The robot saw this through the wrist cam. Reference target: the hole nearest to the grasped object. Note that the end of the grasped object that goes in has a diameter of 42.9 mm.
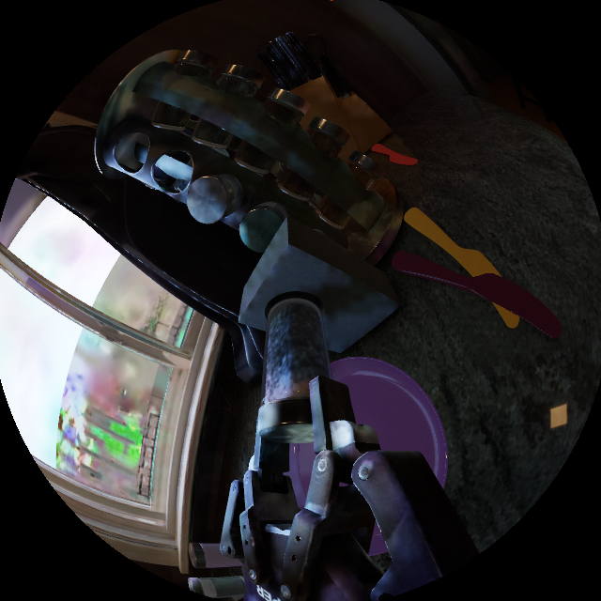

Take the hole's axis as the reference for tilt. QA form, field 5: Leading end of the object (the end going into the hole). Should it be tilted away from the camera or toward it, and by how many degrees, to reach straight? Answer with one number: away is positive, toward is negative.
-6°
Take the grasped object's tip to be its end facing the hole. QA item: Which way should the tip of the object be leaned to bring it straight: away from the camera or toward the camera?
The tip should be leaned 6° toward the camera.
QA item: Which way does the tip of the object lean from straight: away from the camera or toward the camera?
The tip leans 6° away from the camera.
